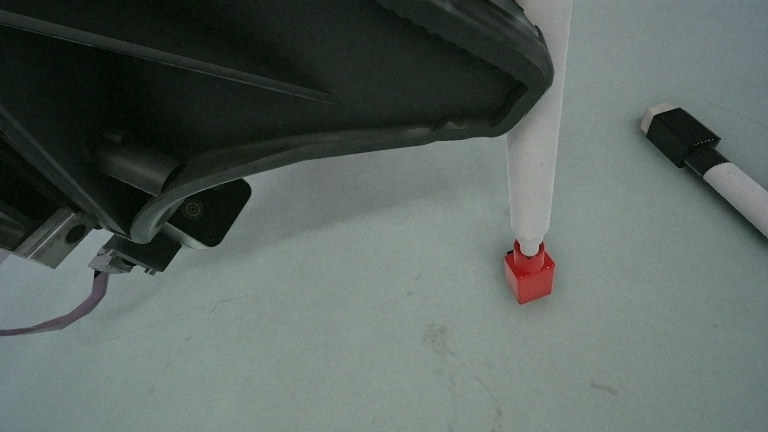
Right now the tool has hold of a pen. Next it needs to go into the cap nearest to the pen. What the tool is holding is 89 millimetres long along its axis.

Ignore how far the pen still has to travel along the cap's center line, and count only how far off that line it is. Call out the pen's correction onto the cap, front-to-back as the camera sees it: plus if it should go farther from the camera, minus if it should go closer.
+5.9 mm
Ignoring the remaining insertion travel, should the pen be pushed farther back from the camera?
Yes.
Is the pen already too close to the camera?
Yes
